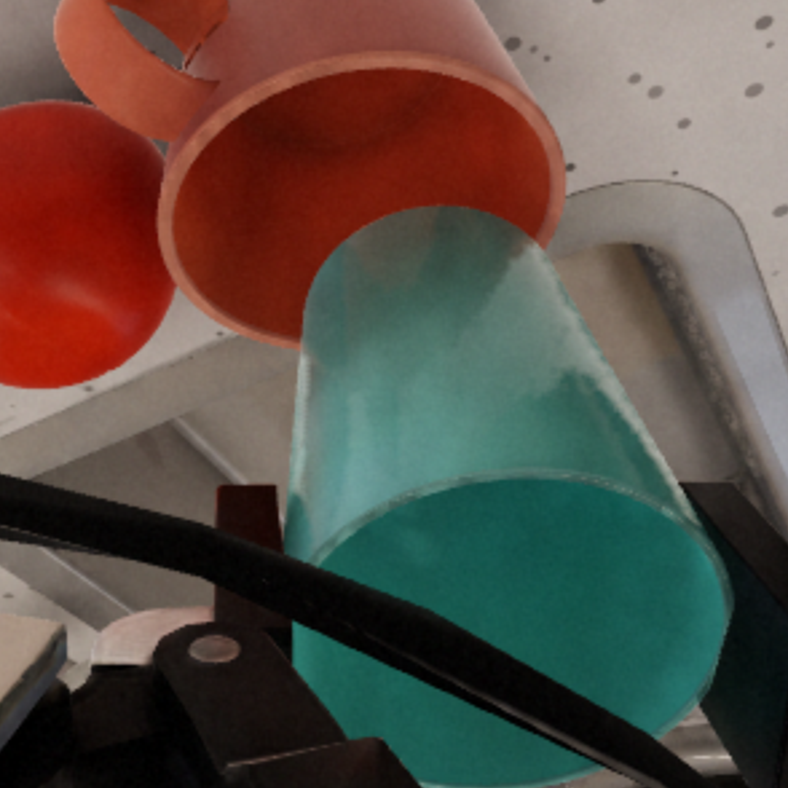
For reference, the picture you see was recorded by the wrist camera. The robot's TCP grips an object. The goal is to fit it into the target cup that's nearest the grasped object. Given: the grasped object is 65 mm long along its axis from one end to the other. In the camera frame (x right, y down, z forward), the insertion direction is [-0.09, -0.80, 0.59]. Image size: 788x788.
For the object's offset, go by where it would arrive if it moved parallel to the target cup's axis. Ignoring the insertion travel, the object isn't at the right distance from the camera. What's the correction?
Bring it closer to the camera.
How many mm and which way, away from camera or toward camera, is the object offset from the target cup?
11 mm away from the camera.
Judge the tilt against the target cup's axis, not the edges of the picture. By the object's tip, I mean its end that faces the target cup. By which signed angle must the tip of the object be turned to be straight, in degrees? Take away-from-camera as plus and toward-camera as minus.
-17°
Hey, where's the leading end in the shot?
(431, 316)
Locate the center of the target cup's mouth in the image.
(362, 222)
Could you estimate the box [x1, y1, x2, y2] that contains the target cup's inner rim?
[172, 70, 550, 344]
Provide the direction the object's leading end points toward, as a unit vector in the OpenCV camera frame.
[-0.02, -0.60, 0.80]
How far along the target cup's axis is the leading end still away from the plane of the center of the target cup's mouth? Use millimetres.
10 mm
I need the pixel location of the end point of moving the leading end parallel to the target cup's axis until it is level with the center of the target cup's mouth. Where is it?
(420, 265)
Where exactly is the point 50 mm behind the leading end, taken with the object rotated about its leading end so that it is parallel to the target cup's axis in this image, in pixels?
(498, 624)
